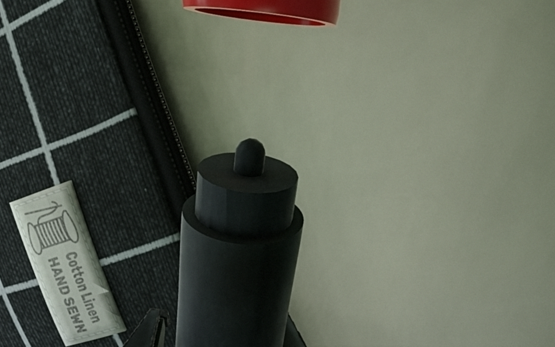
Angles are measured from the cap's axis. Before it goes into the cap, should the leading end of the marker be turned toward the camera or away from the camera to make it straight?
away

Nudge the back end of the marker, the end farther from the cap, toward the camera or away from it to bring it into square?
Toward the camera

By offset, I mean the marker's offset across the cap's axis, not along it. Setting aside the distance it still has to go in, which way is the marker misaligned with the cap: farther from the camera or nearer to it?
Farther

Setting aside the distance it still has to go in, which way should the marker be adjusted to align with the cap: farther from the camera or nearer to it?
Nearer
